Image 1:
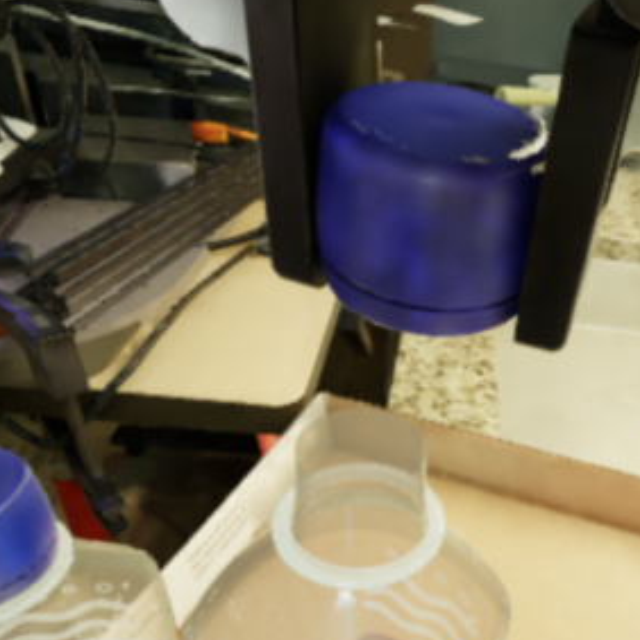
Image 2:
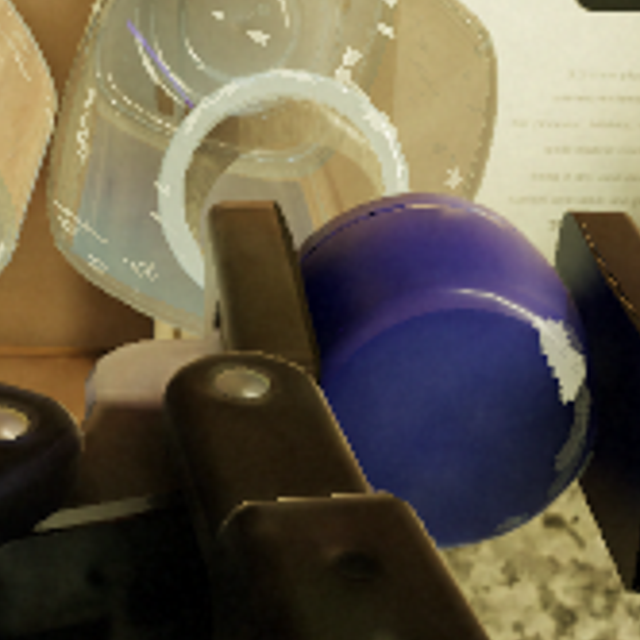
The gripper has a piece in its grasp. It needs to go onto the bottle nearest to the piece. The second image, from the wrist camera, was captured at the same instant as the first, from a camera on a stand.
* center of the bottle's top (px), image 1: (362, 445)
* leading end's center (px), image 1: (428, 276)
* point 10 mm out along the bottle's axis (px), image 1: (363, 399)
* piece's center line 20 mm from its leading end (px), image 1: (443, 133)
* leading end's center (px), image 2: (407, 321)
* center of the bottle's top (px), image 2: (292, 233)
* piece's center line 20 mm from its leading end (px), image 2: (447, 420)
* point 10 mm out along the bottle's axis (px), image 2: (298, 256)
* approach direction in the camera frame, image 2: [0.02, -0.29, 0.96]
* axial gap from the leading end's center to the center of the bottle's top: 34.0 mm
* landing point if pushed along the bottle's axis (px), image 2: (369, 231)
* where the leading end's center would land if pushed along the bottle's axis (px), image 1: (412, 457)
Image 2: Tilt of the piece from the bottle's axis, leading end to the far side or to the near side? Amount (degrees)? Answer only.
near side, 9°
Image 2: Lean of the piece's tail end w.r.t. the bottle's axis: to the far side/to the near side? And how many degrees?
far side, 9°
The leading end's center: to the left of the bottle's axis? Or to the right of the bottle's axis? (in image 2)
right
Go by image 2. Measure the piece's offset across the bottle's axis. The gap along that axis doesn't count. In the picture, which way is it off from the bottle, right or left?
right
